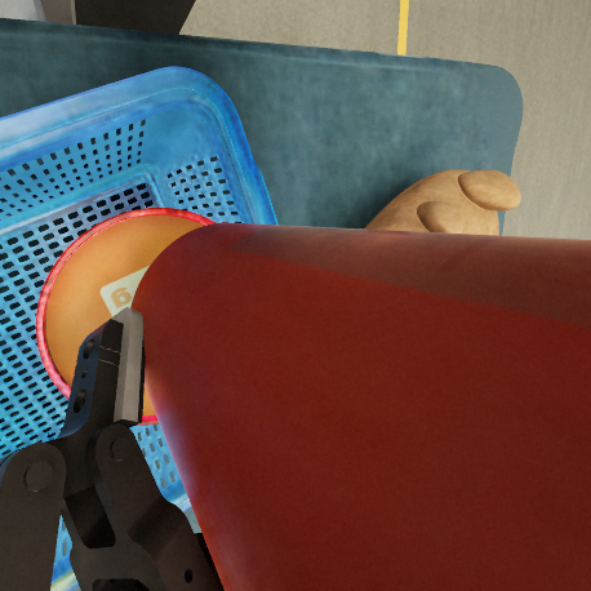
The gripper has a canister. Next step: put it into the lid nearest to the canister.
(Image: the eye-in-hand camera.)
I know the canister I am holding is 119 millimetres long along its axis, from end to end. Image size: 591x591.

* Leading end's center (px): (215, 312)
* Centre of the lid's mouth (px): (163, 324)
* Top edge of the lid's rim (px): (160, 213)
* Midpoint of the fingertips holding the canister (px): (204, 347)
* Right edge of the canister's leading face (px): (281, 297)
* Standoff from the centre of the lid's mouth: 20 mm
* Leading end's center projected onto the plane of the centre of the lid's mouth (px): (201, 300)
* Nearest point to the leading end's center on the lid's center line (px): (173, 339)

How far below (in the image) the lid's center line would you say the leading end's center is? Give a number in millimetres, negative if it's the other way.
-10

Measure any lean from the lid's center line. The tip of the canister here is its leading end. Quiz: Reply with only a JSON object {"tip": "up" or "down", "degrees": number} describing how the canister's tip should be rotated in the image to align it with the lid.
{"tip": "down", "degrees": 6}

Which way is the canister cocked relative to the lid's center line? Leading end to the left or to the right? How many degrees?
11° left

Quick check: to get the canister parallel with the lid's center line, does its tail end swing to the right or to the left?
Left

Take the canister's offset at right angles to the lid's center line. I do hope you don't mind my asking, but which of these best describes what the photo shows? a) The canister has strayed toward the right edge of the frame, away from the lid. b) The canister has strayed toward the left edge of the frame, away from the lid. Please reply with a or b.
a

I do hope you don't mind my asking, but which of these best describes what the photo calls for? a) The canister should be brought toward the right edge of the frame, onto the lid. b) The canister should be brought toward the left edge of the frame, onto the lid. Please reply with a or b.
b
